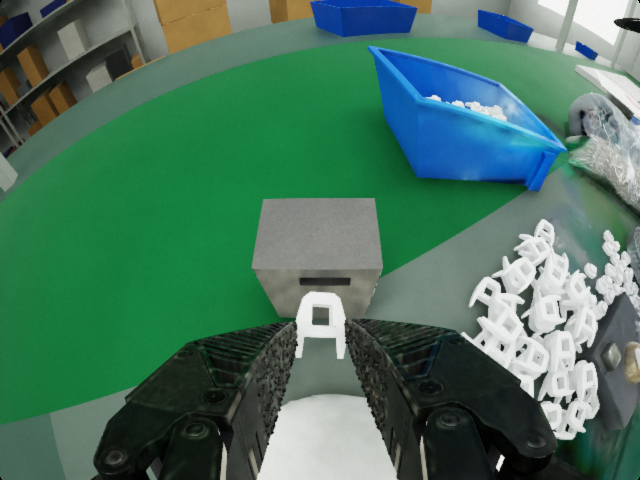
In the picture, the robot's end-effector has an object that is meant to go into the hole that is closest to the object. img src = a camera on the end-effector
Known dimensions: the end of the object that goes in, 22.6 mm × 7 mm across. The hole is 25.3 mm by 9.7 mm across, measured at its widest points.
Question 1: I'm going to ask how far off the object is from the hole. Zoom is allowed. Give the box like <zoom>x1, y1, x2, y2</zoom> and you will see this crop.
<zoom>240, 240, 370, 370</zoom>
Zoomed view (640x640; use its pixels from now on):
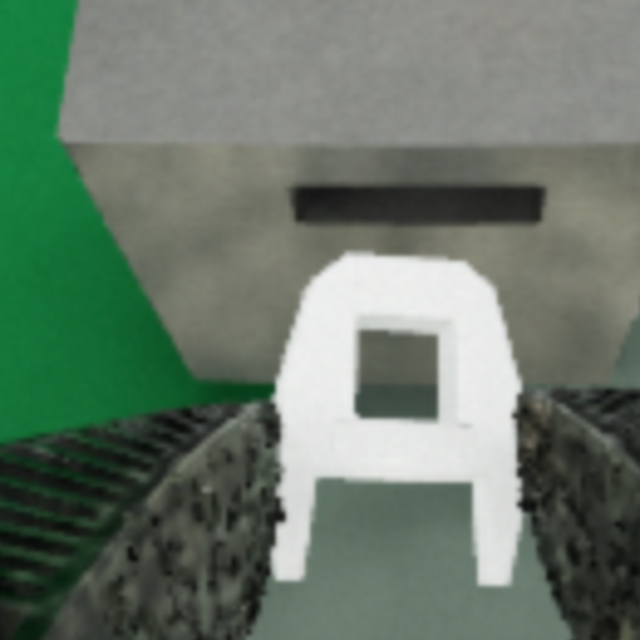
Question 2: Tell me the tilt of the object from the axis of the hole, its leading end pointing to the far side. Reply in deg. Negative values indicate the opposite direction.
-7
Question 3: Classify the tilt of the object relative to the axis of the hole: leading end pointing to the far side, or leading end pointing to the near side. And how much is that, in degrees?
7° to the near side
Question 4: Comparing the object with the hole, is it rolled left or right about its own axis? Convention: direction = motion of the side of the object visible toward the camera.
Right
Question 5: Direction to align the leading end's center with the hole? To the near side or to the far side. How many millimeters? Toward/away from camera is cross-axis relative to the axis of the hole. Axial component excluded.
3.8 mm to the far side
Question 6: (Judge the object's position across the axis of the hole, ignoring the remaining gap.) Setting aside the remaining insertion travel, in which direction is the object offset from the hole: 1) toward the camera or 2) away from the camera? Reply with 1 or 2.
1
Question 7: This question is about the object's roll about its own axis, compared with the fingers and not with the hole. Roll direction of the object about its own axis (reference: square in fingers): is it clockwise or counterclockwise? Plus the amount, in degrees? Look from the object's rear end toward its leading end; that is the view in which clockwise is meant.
14° clockwise
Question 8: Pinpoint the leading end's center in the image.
(399, 264)
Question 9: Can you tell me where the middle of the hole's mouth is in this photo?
(417, 205)
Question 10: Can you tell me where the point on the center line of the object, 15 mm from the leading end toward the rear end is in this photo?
(397, 421)
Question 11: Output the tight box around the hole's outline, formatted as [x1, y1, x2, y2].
[285, 184, 547, 224]
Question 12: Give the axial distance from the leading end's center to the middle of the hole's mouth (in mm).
7.8
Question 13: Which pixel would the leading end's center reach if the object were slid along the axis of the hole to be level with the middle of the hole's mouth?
(401, 189)
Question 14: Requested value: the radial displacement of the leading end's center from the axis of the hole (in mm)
4.1
